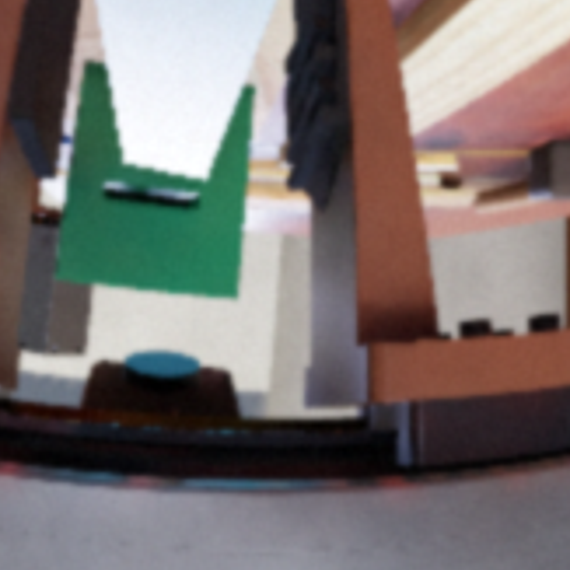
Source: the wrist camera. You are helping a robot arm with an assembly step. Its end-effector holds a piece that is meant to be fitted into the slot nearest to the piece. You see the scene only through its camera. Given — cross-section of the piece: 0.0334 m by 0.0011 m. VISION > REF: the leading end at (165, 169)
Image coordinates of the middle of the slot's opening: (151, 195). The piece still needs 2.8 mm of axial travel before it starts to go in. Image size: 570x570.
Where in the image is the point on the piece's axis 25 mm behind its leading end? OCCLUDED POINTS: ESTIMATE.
(166, 158)
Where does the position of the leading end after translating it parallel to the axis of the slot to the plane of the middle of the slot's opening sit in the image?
(164, 170)
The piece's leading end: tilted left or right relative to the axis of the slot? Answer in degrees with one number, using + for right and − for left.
8
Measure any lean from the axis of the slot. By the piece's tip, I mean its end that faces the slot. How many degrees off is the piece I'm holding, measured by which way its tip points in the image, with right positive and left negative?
8°
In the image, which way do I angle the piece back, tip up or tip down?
Tip up
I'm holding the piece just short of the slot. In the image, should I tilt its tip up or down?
Up
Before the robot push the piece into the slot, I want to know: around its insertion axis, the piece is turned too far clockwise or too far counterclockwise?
Too far clockwise
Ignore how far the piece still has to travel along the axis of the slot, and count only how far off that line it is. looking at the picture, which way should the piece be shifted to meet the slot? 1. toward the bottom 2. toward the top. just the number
1
